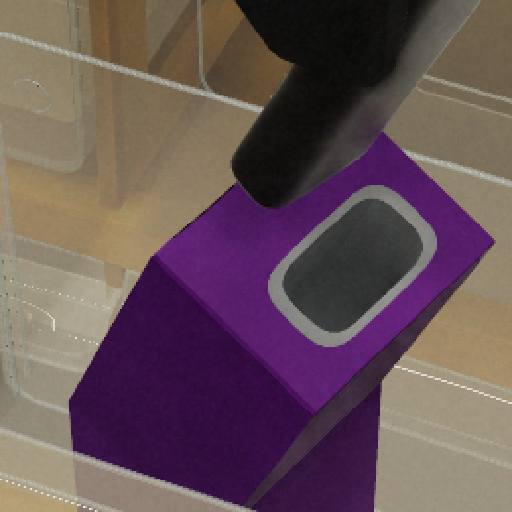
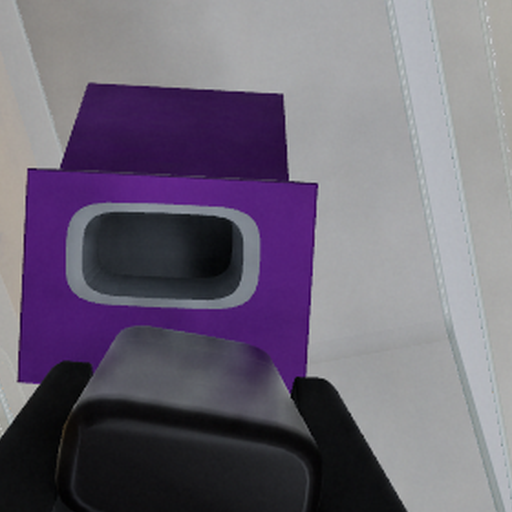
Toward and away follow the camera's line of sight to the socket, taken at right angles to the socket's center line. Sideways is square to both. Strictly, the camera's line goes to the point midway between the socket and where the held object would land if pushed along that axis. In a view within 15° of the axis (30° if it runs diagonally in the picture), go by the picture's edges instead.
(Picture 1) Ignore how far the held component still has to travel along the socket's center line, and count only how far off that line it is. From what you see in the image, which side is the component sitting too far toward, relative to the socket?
The left
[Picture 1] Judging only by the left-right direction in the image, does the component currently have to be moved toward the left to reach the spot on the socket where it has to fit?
No
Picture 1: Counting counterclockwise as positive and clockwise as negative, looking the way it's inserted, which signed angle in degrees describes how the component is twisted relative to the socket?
-7°
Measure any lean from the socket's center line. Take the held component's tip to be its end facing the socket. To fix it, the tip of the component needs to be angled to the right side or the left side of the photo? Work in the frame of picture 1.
It needs to be angled to the right side.
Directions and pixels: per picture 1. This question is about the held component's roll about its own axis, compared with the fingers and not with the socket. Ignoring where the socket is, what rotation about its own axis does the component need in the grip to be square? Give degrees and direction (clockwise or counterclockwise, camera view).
7° counterclockwise
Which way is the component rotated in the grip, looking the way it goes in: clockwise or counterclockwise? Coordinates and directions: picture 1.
clockwise
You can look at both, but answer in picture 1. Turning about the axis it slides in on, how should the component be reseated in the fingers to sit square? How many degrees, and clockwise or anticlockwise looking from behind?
7 degrees anticlockwise
